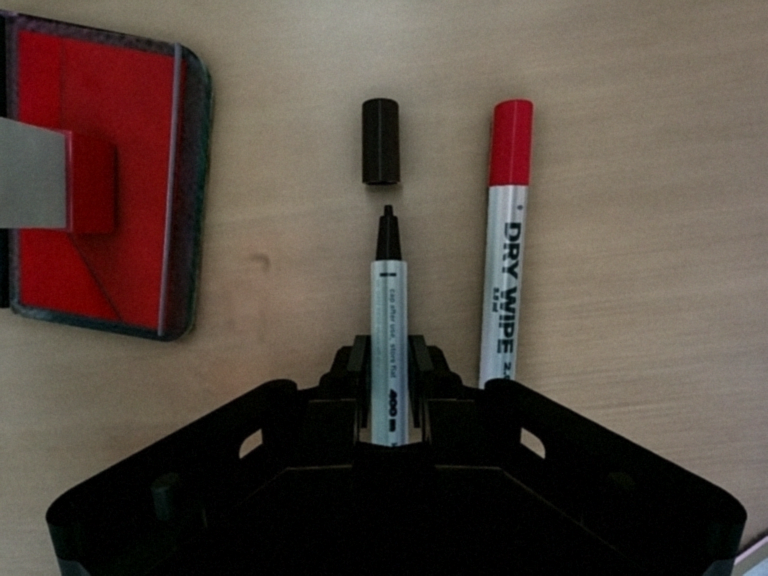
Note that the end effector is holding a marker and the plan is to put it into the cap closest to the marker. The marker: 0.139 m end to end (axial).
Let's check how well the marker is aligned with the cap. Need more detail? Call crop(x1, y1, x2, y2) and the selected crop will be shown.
crop(320, 150, 440, 270)
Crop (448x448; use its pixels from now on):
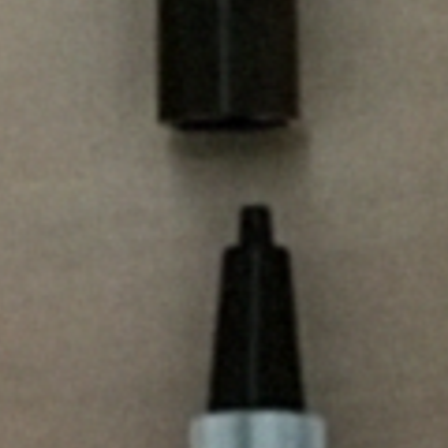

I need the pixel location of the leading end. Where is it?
(255, 208)

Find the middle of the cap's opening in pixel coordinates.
(229, 124)

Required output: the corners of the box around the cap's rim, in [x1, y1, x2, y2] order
[167, 117, 291, 131]

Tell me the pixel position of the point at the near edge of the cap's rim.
(228, 117)

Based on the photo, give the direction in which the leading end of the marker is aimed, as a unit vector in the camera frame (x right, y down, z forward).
[-0.01, -1.00, 0.05]

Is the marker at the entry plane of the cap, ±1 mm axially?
no

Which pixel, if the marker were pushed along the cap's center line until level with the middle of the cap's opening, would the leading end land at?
(254, 125)

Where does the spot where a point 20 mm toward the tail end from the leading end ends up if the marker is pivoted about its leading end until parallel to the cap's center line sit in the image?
(257, 379)

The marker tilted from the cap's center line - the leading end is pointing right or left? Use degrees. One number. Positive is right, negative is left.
0

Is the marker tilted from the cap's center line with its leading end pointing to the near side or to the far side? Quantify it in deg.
far side, 13°

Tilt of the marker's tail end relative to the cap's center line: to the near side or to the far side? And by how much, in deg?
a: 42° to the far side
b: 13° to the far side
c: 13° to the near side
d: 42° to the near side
c

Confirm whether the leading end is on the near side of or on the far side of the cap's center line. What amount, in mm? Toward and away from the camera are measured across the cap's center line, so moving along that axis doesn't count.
Unclear from this view: probably between 0.0 mm and 16.0 mm to the far side. A closer look or another angle would help.
